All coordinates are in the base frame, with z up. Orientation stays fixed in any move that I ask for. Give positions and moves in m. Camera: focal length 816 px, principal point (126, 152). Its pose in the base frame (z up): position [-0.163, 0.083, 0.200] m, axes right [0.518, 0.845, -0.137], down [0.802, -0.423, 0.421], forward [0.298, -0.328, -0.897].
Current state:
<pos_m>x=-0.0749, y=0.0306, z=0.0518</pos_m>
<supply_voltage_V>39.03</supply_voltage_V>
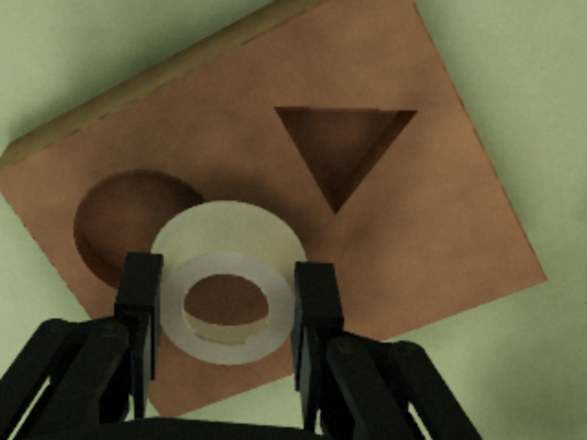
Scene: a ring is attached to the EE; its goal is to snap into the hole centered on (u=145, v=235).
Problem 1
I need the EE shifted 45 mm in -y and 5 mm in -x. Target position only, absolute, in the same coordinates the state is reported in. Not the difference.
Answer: x=-0.0799, y=-0.0144, z=0.0518
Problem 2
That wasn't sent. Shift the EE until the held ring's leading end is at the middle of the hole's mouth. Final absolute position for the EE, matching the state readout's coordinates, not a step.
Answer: x=-0.0820, y=0.0103, z=0.0321
